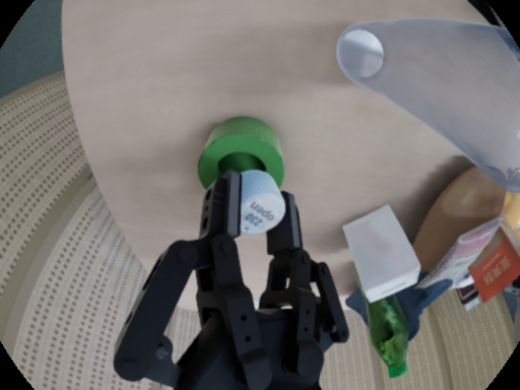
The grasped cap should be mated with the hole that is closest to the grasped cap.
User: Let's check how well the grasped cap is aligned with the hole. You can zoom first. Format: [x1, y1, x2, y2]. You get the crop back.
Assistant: [200, 110, 330, 240]
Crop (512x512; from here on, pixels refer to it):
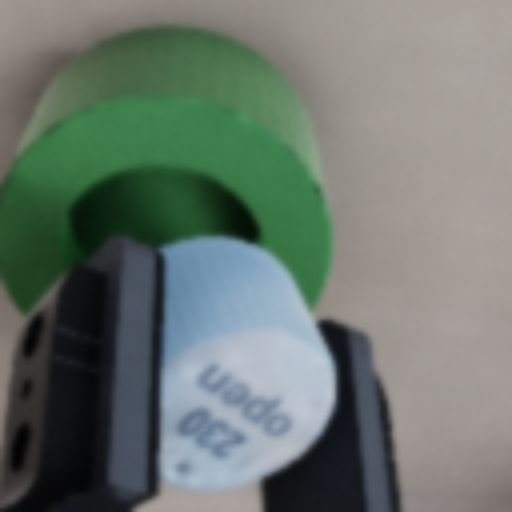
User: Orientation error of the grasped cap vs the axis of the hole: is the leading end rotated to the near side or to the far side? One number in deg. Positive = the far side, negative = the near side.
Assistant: 3
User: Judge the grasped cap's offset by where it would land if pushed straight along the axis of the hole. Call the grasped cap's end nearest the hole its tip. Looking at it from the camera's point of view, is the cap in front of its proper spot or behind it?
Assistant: front
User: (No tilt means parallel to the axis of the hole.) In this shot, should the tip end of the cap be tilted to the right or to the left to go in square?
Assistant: It should be tilted to the right.
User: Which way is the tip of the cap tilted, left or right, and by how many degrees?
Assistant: Left, 15 degrees
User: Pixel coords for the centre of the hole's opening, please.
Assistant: (160,256)
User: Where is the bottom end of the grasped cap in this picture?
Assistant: (197,323)
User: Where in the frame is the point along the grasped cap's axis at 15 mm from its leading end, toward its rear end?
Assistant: (220,384)
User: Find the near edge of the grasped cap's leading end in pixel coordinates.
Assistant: (204,234)
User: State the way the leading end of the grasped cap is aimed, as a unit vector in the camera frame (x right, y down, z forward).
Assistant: [-0.27, -0.61, 0.74]
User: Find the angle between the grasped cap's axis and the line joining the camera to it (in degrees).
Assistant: 40°
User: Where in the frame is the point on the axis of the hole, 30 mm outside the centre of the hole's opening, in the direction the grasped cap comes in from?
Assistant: (149,366)
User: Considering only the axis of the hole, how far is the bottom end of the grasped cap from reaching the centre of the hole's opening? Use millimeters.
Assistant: 21.5 mm
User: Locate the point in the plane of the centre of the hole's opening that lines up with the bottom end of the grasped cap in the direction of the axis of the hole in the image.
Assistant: (200,248)
